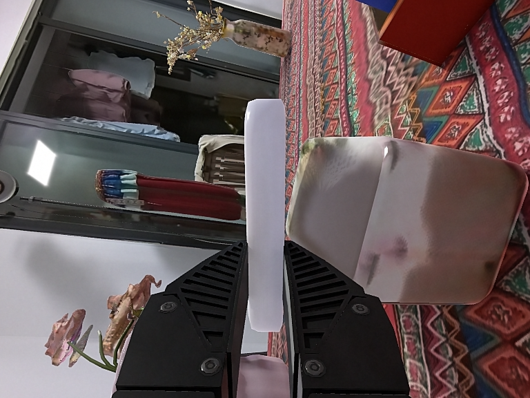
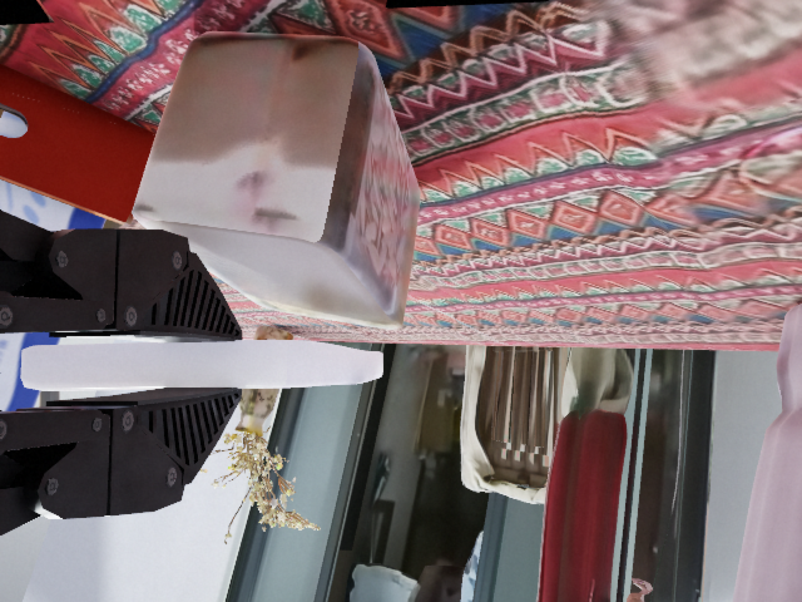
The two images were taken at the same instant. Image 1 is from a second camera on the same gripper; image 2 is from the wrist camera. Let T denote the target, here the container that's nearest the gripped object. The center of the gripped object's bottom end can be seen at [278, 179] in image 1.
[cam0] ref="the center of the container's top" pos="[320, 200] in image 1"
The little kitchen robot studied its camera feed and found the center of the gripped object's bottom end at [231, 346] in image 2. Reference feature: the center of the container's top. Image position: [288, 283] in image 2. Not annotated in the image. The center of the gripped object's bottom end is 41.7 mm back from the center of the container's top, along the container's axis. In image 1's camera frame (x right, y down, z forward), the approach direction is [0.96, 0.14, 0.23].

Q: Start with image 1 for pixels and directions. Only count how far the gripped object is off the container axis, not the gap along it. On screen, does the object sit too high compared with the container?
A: Yes

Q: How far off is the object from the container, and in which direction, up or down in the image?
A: 11.5 mm up

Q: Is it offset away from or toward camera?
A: Toward

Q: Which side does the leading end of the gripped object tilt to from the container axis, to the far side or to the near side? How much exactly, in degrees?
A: near side, 13°

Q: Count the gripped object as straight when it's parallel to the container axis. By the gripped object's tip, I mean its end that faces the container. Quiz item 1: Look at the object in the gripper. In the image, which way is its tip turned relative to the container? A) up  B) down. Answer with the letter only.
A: A

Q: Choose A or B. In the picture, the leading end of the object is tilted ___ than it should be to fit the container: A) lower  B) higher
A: B

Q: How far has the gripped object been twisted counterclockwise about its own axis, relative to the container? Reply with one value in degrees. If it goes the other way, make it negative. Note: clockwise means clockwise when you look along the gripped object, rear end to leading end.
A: -4

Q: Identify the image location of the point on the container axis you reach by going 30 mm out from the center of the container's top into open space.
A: [284, 195]

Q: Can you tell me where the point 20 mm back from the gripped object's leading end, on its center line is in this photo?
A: [250, 179]

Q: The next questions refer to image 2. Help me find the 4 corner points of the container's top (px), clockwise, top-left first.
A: [119, 211], [331, 237], [404, 332], [264, 310]

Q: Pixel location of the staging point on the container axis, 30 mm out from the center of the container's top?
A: [274, 336]

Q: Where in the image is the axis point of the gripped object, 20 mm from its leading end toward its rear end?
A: [231, 386]

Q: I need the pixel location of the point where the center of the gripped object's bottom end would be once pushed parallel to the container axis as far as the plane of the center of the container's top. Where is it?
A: [254, 270]

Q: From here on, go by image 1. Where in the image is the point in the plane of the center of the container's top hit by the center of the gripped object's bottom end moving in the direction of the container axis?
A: [332, 187]
